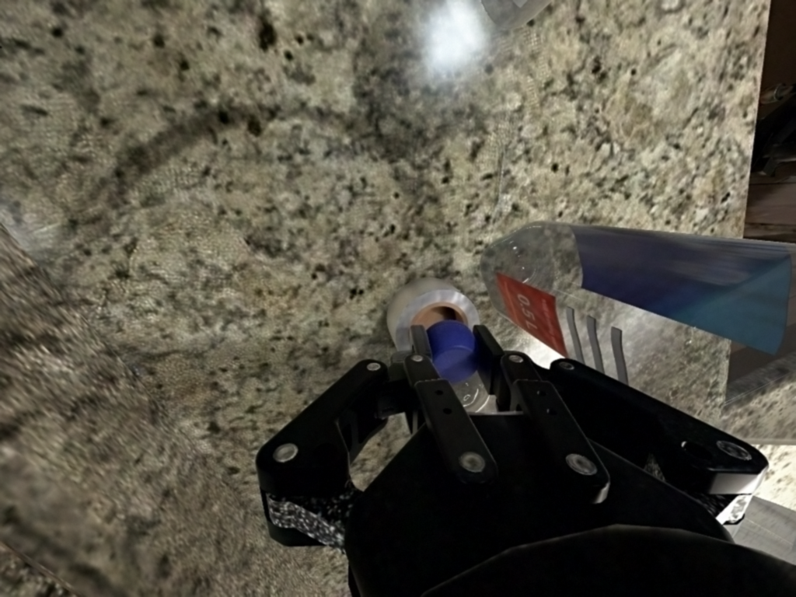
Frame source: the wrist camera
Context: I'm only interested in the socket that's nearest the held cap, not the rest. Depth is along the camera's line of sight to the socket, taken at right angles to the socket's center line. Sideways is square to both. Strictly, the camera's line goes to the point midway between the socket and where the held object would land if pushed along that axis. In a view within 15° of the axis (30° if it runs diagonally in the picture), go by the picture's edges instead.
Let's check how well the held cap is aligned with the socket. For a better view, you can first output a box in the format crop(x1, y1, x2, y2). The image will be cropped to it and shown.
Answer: crop(390, 270, 500, 380)
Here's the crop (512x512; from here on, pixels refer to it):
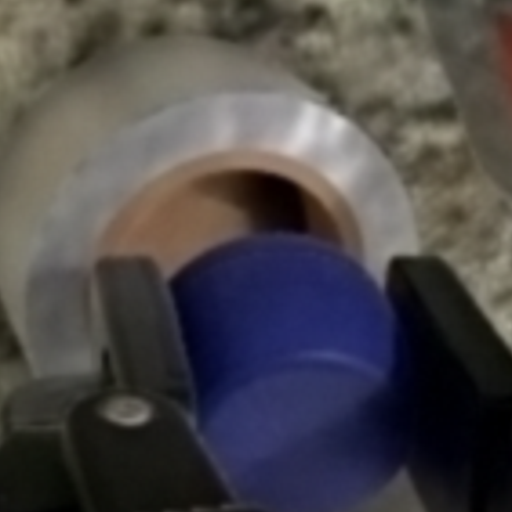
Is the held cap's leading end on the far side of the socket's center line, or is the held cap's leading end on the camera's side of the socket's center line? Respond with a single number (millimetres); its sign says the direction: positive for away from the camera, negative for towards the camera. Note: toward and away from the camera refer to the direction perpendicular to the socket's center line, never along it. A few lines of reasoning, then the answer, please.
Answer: Leading end at (262, 325), socket at (227, 288)
Gap along the axis ≈ 14.8 mm
Pushed straight in, it lands at (222, 276)
Its miss has a component of 12.1 px towards the camera
Scale that way ≈ 6.28 px/mm
Offset = 12.1 / 6.28 = 1.9 mm
Answer: -1.9
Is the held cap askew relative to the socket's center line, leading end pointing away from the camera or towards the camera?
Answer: towards
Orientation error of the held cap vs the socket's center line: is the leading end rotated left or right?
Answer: right
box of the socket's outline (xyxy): [103, 169, 345, 401]
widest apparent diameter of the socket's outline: 255 px
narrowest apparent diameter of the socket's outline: 218 px
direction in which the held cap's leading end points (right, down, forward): [-0.04, -0.50, 0.87]
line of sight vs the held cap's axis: 40 degrees
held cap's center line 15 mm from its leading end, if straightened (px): (310, 382)
